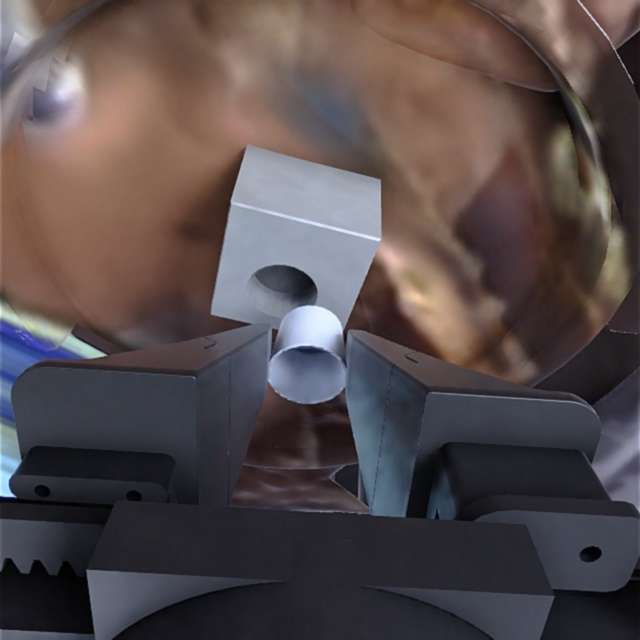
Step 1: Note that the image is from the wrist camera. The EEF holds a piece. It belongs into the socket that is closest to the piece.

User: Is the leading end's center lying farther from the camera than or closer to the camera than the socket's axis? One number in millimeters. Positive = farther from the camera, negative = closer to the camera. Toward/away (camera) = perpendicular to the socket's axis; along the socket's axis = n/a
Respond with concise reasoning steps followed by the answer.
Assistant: Leading end at x=311, y=329, socket at x=282, y=292
Gap along the axis ≈ 13.3 mm
Pushed straight in, it lands at x=314, y=298
Its miss has a component of 1.8 px farther from the camera
Scale that way ≈ 2.41 px/mm
Offset = 1.8 / 2.41 = 0.7 mm
So: 0.7
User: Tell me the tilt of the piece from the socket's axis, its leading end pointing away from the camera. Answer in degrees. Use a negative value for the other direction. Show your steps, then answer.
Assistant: If it were straight, the piece would be seen about 46° from end-on
It's seen about 39° from end-on
Its rear end leans 46 - 39 = 7° closer to the camera, so its leading end points farther from the camera
So: 7
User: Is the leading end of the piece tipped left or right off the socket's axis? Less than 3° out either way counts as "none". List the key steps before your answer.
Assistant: Leading end at x=311, y=329
10 mm back along its center line: x=309, y=352
If it were straight, that would be at x=308, y=355
The difference has a component of 0.1 px right
At about 3.58 px/mm, that's 0.1 / 3.58 = 0.0 mm
Its rear end leans asin(0.0 / 10) = 0° that way
So: none
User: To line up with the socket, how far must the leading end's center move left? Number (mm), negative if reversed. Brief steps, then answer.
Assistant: Leading end at x=311, y=329, socket at x=282, y=292
Gap along the axis ≈ 13.3 mm
Pushed straight in, it lands at x=314, y=298
Its miss has a component of 33.0 px right
Scale that way ≈ 3.27 px/mm
Offset = 33.0 / 3.27 = 10.1 mm
So: 10.1
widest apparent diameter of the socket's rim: 72 px
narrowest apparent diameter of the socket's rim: 53 px
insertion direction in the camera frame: [0.06, -0.70, 0.71]
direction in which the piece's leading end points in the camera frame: [0.05, -0.62, 0.79]
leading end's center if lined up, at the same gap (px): x=277, y=323
